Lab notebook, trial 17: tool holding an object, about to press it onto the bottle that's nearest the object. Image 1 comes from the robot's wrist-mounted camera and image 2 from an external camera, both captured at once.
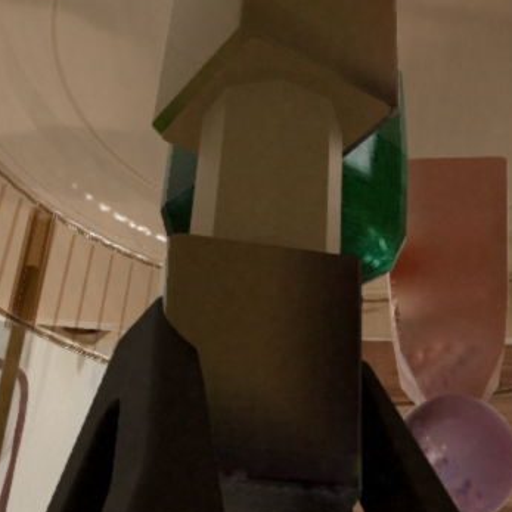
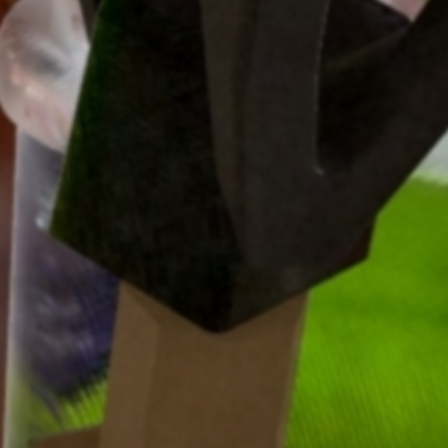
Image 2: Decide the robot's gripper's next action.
Swing the object's back end 3.5° to the left and 2.9° toward the viewer, pivoting on its leading end. Shift the object 2 mm to the right. Then slide it straight on.
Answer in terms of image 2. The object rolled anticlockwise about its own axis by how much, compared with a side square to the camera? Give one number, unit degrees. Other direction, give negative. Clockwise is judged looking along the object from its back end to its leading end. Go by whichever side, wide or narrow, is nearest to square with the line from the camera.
-32.9
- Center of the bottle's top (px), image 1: (262, 276)
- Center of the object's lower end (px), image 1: (248, 305)
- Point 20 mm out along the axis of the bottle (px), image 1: (254, 396)
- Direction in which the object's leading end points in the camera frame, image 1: [-0.01, -0.81, 0.58]
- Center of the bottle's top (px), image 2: (216, 284)
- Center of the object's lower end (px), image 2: (209, 243)
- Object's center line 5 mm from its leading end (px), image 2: (217, 208)
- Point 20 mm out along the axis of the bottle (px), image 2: (237, 146)
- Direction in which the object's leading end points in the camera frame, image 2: [-0.19, 0.78, 0.59]
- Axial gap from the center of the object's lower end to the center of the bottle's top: 5 mm
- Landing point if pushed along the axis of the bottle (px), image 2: (204, 278)
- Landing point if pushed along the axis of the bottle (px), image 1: (251, 275)
